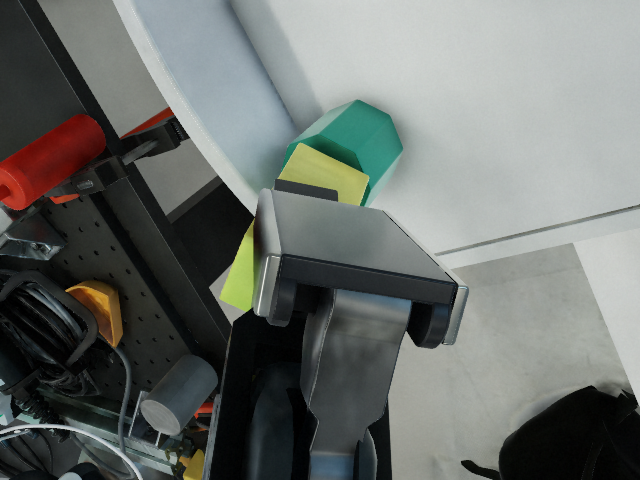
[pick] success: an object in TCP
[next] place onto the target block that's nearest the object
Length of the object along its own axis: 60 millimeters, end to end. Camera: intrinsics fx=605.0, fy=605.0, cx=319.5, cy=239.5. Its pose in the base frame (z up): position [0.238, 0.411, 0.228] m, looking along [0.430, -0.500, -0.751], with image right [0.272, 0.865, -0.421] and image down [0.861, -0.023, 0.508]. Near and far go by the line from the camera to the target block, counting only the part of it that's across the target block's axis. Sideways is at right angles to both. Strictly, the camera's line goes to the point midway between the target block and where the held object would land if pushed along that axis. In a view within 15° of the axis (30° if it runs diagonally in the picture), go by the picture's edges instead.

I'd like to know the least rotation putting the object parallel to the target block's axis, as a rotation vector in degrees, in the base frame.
[10, -5, 0]

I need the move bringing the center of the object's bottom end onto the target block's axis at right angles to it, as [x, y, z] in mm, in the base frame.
[-0.1, -0.3, 0.0]

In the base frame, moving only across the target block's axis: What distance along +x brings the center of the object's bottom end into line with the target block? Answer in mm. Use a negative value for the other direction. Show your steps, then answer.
Move right ≈ -0.3 mm, along [0.81, 0.58, 0.00]
Move to the far side ≈ 0.2 mm, along [0.58, -0.81, 0.00]
x: -0.3 × 0.81 + 0.2 × 0.58 = -0.1 mm
=> -0.1

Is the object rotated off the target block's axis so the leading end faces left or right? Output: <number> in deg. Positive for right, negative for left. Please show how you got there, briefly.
Leading end at (320, 188)
10 mm back along its center line: (314, 202)
If it were straight, that would be at (309, 200)
The difference has a component of 4.8 px right
At about 2.71 px/mm, that's 4.8 / 2.71 = 1.8 mm
Its back end leans asin(1.8 / 10) = 10° that way, so its leading end points left
=> -10

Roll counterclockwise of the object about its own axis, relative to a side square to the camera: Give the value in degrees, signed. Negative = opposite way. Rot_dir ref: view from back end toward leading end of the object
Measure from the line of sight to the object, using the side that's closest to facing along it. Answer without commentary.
-1
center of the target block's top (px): (324, 183)
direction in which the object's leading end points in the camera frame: [0.24, -0.57, 0.78]
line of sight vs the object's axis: 34 degrees
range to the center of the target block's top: 23.6 cm
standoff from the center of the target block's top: 4.4 mm
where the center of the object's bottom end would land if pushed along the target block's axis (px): (325, 183)
